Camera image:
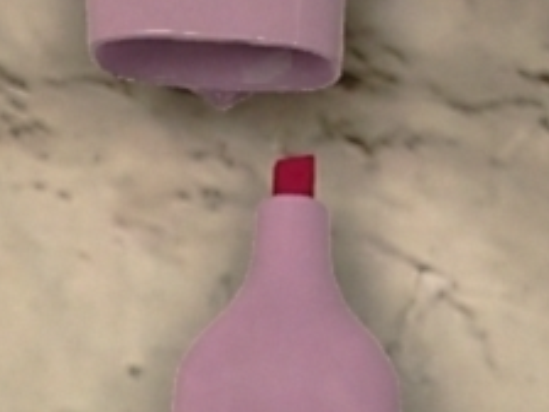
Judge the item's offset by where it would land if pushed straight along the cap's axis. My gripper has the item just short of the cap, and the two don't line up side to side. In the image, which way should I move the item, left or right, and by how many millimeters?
Left, 8 mm
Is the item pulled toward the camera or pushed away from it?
pushed
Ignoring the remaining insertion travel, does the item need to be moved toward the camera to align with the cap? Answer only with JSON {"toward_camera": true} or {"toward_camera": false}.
{"toward_camera": true}
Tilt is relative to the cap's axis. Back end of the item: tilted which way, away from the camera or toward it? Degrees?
Toward the camera, 12.1°
